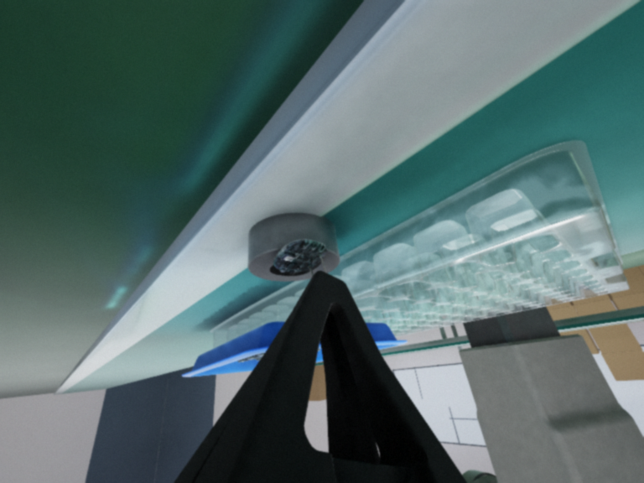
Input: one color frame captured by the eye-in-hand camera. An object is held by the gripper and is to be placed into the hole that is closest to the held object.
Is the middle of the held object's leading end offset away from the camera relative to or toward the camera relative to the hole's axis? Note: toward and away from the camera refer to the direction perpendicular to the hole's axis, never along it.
Toward

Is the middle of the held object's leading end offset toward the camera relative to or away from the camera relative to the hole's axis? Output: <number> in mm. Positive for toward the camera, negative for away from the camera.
17.7

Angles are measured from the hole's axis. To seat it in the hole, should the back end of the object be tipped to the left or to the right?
left

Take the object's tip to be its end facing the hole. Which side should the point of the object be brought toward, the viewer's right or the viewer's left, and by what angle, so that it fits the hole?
The viewer's right, 5°

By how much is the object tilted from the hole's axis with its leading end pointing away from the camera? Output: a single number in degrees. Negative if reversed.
8

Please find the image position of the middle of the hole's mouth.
[295, 266]

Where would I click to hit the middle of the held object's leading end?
[299, 255]

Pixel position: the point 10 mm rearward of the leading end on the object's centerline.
[303, 276]

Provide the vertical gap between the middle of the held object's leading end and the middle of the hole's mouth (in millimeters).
2.0 mm

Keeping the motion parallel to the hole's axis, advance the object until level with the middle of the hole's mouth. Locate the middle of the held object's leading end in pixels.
[299, 251]

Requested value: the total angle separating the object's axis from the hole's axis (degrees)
10 degrees
